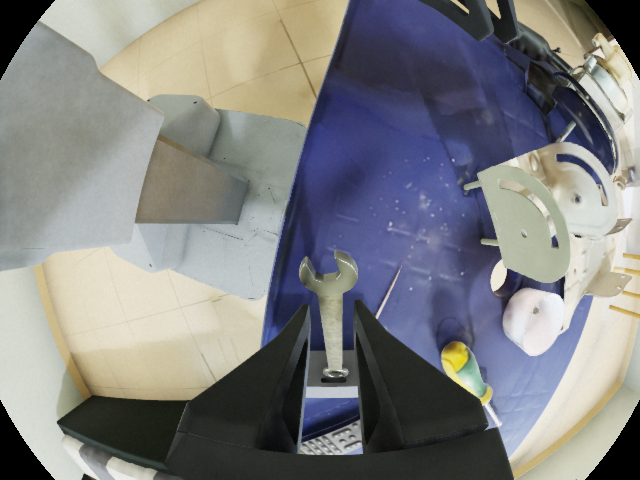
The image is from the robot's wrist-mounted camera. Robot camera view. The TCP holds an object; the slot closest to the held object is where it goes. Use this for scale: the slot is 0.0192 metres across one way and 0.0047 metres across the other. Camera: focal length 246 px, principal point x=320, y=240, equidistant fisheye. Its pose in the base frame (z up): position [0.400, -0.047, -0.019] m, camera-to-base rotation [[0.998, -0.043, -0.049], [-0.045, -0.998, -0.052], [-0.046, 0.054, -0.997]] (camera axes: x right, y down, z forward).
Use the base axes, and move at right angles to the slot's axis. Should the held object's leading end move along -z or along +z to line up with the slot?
+z

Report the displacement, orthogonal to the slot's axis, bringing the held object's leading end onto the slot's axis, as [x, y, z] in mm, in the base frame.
[-1.8, -1.0, 2.0]

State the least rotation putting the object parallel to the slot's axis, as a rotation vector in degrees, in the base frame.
[-10, 0, -1]
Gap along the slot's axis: 0.2 cm
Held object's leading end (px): x=335, y=376

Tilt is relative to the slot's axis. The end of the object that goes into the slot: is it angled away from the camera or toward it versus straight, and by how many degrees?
Away from the camera, 10°
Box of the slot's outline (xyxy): [320, 377, 346, 382]
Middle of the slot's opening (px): x=333, y=380
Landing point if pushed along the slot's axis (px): x=335, y=377

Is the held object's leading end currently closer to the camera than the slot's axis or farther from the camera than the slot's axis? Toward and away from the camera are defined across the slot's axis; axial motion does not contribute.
Farther

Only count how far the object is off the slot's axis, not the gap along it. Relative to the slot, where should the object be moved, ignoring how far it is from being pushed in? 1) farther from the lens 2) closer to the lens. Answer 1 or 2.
2

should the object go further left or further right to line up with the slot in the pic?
further left

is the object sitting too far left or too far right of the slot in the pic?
too far right
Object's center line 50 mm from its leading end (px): x=333, y=348

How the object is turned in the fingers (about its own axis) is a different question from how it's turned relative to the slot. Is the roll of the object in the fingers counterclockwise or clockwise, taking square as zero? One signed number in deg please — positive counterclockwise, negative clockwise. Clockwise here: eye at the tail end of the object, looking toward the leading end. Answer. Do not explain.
-3

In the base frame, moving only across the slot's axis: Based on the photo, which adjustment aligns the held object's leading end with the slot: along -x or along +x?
-x
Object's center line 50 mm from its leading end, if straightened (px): x=334, y=336
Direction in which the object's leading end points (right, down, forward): [0.08, 0.78, 0.62]
